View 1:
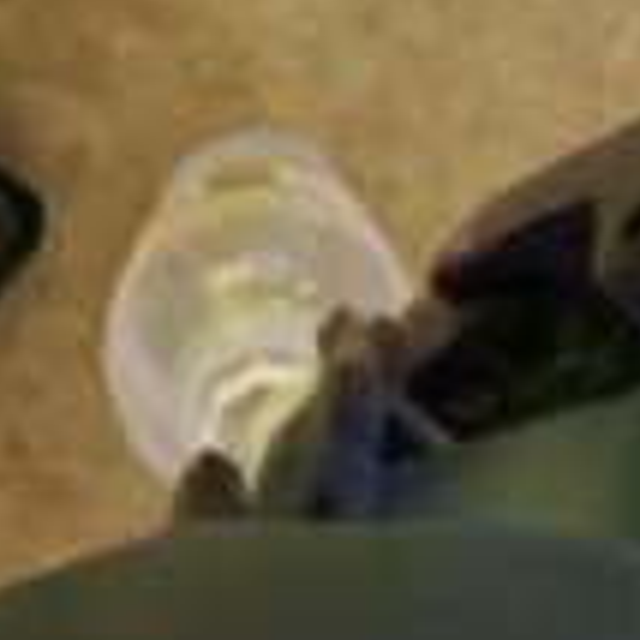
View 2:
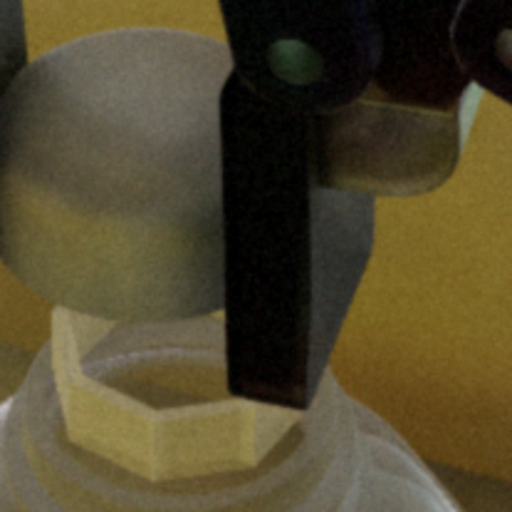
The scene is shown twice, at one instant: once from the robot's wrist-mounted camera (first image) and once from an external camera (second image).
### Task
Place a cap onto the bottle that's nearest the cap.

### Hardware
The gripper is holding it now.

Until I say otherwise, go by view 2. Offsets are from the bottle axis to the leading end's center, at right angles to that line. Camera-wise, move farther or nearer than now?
Nearer

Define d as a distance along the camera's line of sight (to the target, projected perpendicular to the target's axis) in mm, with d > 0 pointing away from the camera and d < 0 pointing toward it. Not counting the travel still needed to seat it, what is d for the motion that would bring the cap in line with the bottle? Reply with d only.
-8.6

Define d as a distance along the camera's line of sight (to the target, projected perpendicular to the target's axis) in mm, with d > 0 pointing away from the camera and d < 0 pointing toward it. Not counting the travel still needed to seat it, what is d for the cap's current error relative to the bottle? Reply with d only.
8.6

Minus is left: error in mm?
-2.9 mm

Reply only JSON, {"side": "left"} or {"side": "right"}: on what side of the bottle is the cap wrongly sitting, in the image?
{"side": "left"}

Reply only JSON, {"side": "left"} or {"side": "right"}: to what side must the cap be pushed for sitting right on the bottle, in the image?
{"side": "right"}
